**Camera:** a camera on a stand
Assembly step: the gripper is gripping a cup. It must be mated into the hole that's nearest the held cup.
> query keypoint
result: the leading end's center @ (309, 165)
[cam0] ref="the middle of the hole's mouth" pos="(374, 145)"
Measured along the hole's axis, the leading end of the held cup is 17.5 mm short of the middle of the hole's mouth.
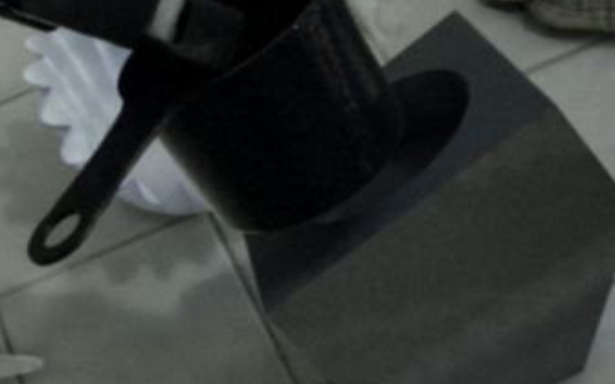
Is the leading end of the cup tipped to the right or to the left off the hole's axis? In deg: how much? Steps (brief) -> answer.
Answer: Leading end at (309, 165)
50 mm back along its center line: (236, 50)
If it were straight, that would be at (215, 60)
The difference has a component of 22.9 px to the right
At about 3.17 px/mm, that's 22.9 / 3.17 = 7.2 mm
Its back end leans asin(7.2 / 50) = 8° that way, so its leading end points to the left
Answer: Left, 8°

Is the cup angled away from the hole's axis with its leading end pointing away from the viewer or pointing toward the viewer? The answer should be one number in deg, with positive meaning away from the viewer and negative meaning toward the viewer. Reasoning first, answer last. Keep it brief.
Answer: If it were straight, the cup would be seen about 65° from end-on
It's seen about 61° from end-on
Its back end leans 65 - 61 = 4° toward the viewer, so its leading end points away from the viewer
Answer: 4

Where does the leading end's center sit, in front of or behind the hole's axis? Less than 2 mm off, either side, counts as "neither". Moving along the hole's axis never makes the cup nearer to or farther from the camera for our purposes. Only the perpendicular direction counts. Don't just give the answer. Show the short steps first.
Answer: Leading end at (309, 165), hole at (374, 145)
Gap along the axis ≈ 17.5 mm
Pushed straight in, it lands at (340, 200)
Its miss has a component of 20.5 px toward the viewer
Scale that way ≈ 1.29 px/mm
Offset = 20.5 / 1.29 = 15.9 mm
Answer: In front

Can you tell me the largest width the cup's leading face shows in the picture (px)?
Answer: 207 px

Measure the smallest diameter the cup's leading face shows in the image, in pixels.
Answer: 100 px

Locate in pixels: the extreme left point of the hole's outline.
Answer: (292, 213)
